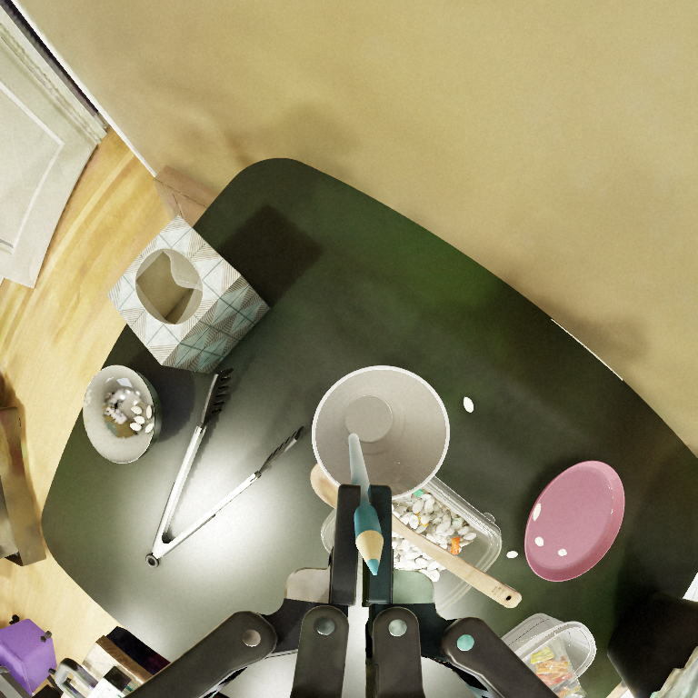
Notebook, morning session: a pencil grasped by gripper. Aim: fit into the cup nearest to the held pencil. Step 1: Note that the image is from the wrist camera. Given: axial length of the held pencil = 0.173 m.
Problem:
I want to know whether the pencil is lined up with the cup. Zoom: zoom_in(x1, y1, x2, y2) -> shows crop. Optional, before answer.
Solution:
zoom_in(150, 220, 510, 580)
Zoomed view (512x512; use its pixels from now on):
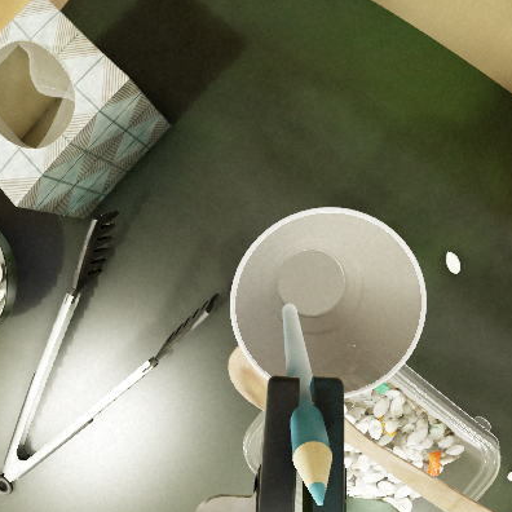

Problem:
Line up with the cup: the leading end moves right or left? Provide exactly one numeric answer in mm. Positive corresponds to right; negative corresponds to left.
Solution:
20.1

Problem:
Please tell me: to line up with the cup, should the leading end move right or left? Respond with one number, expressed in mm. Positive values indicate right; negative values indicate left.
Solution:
20.1

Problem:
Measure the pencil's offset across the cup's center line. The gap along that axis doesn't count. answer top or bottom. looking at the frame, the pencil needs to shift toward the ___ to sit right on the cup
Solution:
top

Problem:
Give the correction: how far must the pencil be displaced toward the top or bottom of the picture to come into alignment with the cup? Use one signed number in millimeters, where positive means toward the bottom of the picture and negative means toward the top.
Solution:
-1.4 mm

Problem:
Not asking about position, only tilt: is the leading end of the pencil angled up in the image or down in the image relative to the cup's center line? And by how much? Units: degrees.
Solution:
up, 2.5°

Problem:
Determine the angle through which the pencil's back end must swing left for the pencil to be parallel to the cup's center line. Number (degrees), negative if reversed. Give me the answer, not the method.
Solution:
0.9

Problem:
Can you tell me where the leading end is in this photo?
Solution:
(289, 309)

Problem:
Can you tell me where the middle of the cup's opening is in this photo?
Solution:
(330, 306)

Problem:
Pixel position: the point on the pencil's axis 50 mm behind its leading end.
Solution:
(292, 331)

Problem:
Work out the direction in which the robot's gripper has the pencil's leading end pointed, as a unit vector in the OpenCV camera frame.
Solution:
[-0.01, 0.09, 1.00]

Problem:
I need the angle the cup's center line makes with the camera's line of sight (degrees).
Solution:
8.6°

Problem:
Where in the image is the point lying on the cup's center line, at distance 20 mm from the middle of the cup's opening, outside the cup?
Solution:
(334, 311)

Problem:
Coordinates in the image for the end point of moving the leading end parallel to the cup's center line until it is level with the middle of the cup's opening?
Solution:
(289, 309)

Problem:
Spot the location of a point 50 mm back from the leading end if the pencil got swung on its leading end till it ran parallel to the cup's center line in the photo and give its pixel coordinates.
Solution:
(290, 325)

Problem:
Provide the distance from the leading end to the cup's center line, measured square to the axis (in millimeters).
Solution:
20.2 mm
